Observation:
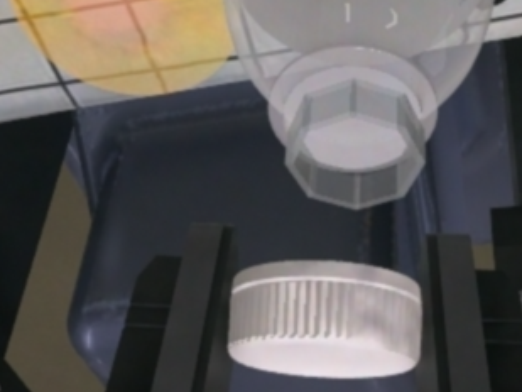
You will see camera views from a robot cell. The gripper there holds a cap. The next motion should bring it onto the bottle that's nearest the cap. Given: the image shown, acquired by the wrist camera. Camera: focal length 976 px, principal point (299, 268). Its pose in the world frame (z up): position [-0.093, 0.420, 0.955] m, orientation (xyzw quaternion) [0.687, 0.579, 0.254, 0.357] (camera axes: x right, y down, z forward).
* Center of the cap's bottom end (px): (326, 286)
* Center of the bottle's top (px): (355, 162)
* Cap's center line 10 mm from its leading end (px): (323, 349)
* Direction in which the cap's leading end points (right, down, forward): [0.06, -0.96, 0.27]
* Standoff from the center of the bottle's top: 29 mm
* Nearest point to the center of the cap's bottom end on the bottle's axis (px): (349, 294)
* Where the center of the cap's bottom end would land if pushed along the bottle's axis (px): (334, 154)
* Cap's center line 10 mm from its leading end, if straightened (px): (323, 339)

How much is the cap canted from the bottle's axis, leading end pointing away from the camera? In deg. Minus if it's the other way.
-22

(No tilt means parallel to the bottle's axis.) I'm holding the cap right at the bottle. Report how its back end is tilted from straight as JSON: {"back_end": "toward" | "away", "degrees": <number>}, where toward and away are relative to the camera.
{"back_end": "away", "degrees": 22}

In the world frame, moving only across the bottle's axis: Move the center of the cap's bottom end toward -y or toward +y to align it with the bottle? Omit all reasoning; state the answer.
+y

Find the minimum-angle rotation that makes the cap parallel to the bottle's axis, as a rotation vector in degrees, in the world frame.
[-4, -22, 0]

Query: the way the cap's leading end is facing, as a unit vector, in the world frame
[-0.37, 0.07, -0.92]

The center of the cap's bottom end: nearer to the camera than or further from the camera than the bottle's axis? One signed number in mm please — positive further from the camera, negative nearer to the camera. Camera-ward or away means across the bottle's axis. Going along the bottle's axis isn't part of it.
-2

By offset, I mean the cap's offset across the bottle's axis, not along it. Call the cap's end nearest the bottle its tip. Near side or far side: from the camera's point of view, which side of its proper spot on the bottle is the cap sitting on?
Near side
